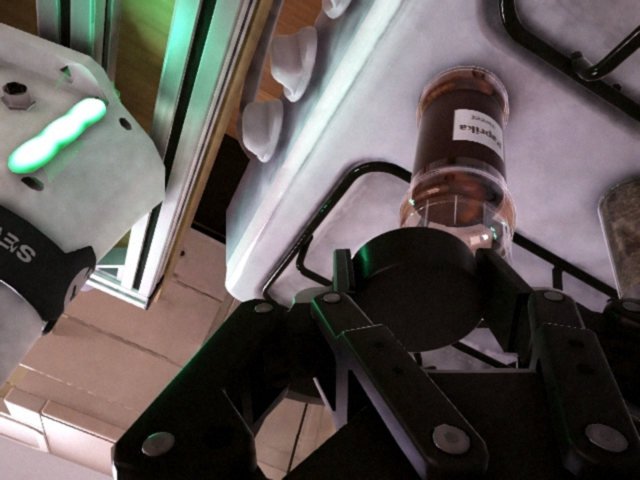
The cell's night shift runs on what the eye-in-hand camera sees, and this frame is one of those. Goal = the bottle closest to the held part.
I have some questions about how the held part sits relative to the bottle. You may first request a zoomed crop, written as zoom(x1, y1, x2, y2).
zoom(290, 120, 620, 450)
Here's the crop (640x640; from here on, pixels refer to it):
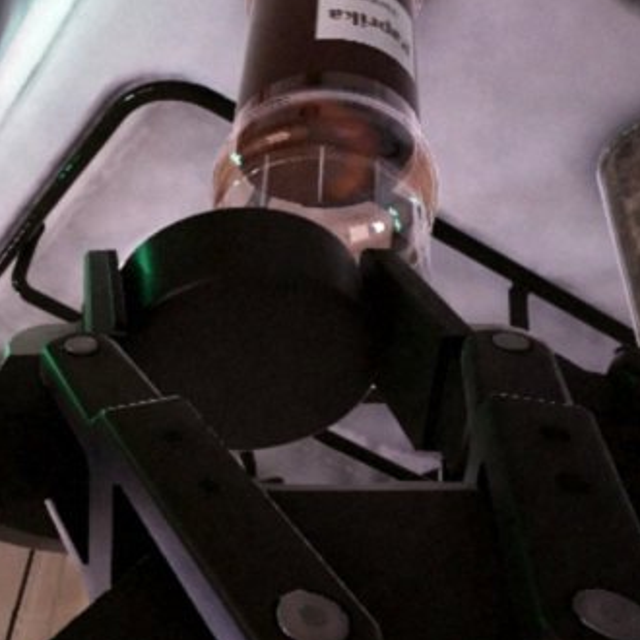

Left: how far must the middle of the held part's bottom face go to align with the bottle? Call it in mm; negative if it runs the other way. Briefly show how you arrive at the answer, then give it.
Leading end at x=233, y=303, bottle at x=315, y=273
Gap along the axis ≈ 10.6 mm
Pushed straight on, it lands at x=239, y=263
Its miss has a component of 77.5 px left
Scale that way ≈ 4.96 px/mm
Offset = 77.5 / 4.96 = 15.6 mm
So: -15.6

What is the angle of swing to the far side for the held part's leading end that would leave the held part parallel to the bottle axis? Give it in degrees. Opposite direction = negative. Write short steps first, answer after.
Leading end at x=233, y=303
10 mm back along its center line: x=239, y=339
If it were straight, that would be at x=228, y=343
The difference has a component of 4.0 px to the near side
At about 3.0 px/mm, that's 4.0 / 3.0 = 1.3 mm
Its rear end leans asin(1.3 / 10) = 7° that way, so its leading end points to the far side
So: -7

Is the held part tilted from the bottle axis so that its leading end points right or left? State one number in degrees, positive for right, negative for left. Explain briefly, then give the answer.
Leading end at x=233, y=303
10 mm back along its center line: x=239, y=339
If it were straight, that would be at x=228, y=343
The difference has a component of 11.0 px right
At about 5.27 px/mm, that's 11.0 / 5.27 = 2.1 mm
Its rear end leans asin(2.1 / 10) = 12° that way, so its leading end points left
So: -12
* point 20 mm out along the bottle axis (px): x=311, y=353
